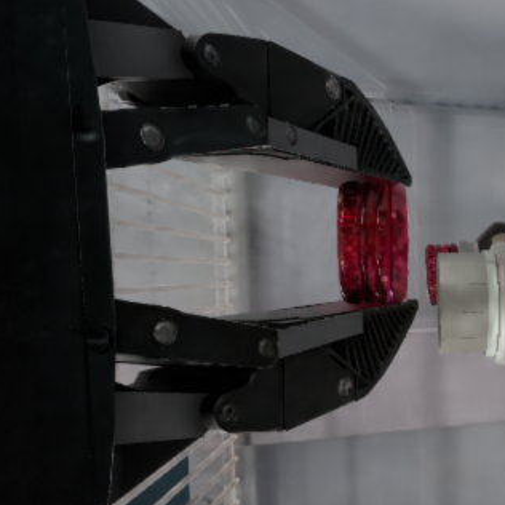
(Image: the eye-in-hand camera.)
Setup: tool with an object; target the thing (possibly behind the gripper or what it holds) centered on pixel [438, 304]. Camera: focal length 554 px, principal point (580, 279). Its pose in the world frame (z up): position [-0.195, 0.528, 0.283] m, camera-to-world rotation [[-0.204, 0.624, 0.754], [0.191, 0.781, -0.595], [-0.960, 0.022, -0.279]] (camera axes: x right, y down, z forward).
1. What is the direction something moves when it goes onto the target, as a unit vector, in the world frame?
[0.00, 0.00, -1.00]
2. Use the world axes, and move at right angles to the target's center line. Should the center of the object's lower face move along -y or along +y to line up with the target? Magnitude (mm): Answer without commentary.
+y, 15 mm
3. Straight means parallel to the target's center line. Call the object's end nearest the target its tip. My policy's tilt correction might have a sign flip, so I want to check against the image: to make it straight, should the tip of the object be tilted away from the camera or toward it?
The tip should be tilted toward the camera.
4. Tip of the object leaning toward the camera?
No
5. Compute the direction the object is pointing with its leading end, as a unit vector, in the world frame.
[0.06, -0.05, -1.00]
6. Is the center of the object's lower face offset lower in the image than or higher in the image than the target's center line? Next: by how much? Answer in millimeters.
higher, 20 mm
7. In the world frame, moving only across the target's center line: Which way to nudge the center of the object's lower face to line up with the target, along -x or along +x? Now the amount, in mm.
+x, 13 mm
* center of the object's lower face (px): (406, 243)
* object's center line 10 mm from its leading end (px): (373, 243)
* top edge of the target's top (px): (437, 253)
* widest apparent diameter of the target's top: 101 px
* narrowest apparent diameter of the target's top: 4 px
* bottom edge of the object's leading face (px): (407, 303)
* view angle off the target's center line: 88.2°
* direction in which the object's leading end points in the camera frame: [0.94, -0.02, 0.35]
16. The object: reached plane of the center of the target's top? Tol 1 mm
no
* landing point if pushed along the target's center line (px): (437, 243)
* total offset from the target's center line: 20 mm
